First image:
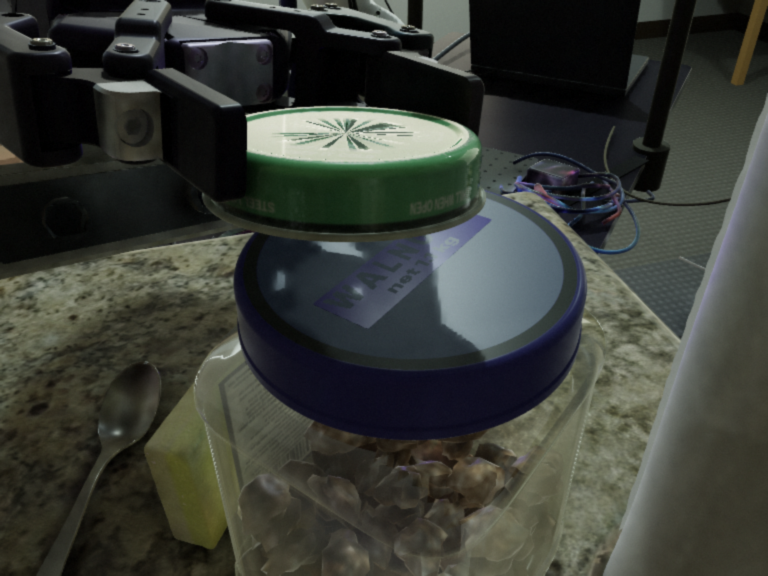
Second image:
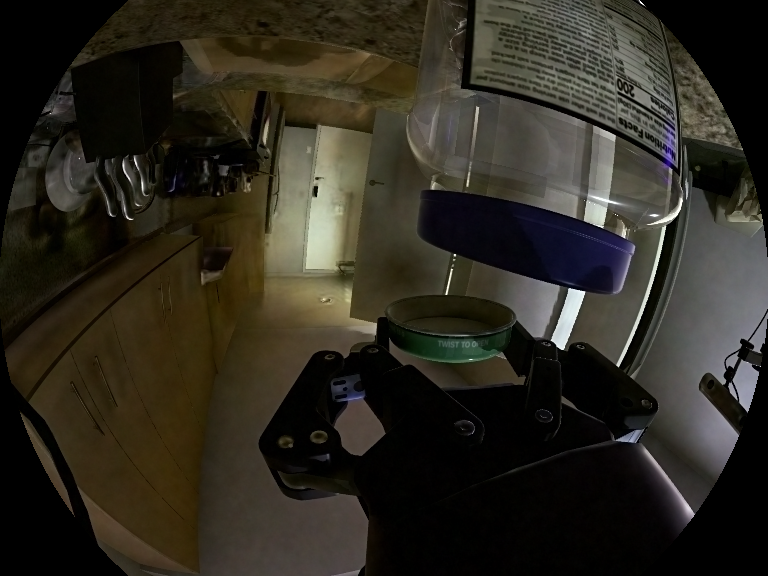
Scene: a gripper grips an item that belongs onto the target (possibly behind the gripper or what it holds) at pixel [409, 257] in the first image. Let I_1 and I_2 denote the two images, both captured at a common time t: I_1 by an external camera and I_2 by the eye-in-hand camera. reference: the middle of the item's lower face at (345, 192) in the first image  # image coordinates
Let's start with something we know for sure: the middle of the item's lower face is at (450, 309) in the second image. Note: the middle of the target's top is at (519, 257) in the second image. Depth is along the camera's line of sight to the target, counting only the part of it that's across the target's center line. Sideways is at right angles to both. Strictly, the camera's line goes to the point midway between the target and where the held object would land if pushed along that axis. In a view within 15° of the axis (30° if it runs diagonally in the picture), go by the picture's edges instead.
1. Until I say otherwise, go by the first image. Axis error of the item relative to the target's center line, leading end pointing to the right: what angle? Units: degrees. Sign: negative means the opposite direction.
-2
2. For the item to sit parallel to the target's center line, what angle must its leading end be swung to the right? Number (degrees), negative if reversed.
2
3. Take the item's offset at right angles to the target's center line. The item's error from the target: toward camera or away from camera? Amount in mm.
Toward camera, 24 mm.
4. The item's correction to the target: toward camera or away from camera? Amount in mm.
Away from camera, 24 mm.
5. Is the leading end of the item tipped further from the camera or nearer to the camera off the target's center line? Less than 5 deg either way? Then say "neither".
Nearer
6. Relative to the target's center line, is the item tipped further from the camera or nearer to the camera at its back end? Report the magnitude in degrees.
11 deg further
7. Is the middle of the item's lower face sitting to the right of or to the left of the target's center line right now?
Left
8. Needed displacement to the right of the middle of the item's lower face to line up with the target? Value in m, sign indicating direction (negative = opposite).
0.019
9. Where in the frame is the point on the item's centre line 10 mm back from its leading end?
(345, 155)
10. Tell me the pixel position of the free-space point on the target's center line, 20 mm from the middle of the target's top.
(410, 203)
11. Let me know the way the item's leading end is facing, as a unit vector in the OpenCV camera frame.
[-0.03, 0.91, 0.42]
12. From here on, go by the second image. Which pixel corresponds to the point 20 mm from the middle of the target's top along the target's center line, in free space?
(510, 292)
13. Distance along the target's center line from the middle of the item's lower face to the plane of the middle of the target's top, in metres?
0.037 m
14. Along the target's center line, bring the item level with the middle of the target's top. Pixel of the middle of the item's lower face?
(465, 244)
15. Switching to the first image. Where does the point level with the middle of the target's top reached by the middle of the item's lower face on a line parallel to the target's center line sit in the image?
(350, 302)
